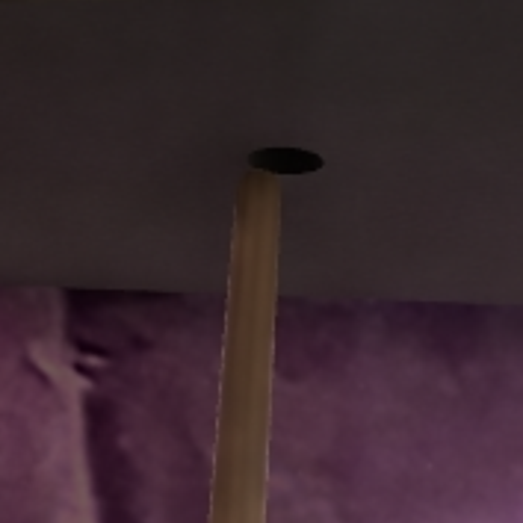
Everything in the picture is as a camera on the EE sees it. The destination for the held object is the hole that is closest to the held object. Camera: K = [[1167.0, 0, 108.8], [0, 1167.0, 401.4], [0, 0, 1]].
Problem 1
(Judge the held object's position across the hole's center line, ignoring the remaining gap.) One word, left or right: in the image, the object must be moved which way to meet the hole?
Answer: right

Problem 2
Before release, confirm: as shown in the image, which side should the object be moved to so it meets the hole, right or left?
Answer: Right

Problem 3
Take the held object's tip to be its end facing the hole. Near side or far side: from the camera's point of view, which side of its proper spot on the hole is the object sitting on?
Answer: Near side

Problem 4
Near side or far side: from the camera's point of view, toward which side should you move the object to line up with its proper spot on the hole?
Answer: Far side
